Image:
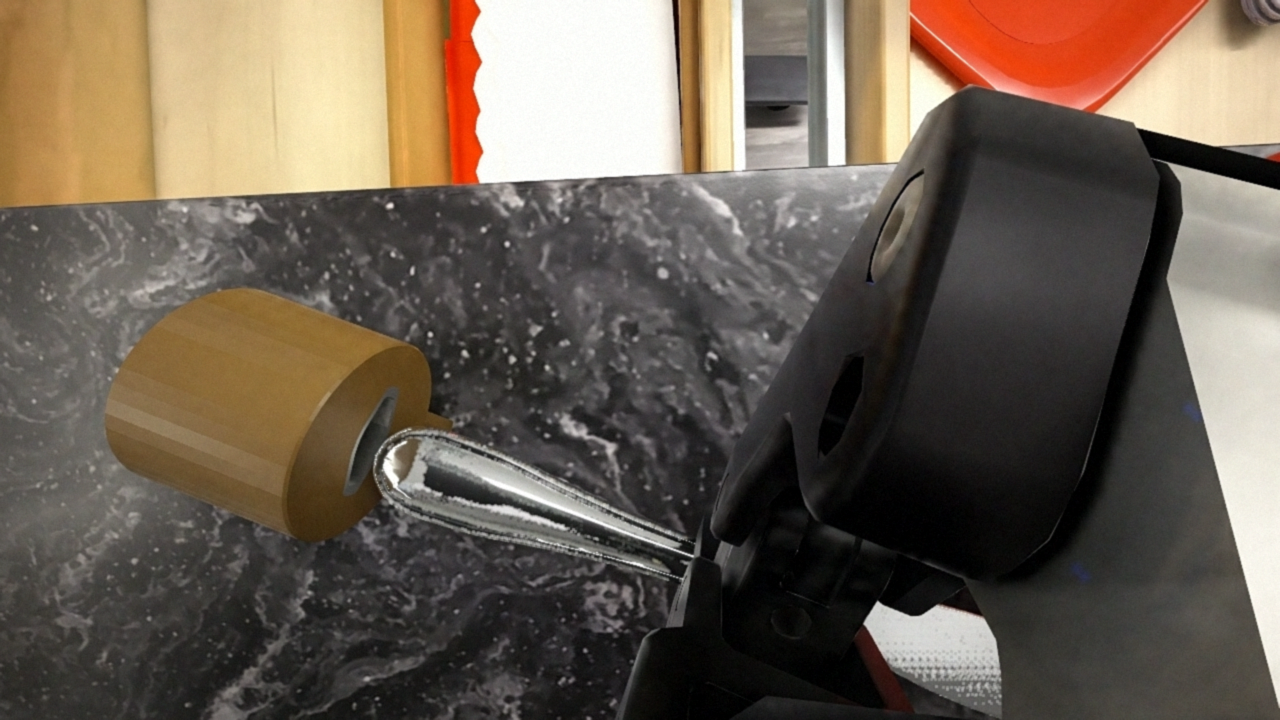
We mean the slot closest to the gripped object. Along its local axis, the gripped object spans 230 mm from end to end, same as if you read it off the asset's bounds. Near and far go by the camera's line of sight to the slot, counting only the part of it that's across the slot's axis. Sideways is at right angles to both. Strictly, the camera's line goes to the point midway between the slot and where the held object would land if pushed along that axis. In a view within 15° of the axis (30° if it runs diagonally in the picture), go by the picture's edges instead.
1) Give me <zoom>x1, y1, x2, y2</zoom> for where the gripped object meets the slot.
<zoom>300, 230, 760, 690</zoom>
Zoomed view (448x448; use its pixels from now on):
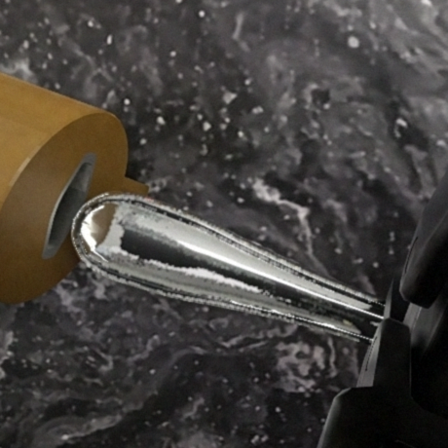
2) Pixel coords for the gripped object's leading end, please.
(75, 218)
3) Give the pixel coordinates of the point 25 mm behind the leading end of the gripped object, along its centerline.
(175, 252)
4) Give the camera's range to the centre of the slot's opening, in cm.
12.9 cm
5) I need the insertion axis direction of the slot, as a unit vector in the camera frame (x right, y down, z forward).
[-0.94, -0.34, 0.07]
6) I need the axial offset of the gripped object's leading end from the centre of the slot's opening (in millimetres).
1.8
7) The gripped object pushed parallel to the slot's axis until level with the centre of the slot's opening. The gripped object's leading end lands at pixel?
(68, 215)
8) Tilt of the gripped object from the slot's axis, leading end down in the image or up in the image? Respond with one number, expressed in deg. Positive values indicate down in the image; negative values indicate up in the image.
2
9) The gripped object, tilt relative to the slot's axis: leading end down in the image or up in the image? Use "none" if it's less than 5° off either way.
none
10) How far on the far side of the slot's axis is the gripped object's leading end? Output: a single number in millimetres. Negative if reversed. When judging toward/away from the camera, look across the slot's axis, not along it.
1.9
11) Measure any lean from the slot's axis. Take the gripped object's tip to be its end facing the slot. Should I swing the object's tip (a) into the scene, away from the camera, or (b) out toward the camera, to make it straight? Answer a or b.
a
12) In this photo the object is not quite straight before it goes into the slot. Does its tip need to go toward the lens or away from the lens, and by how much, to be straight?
Away from the lens, 3°
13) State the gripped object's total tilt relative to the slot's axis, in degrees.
4
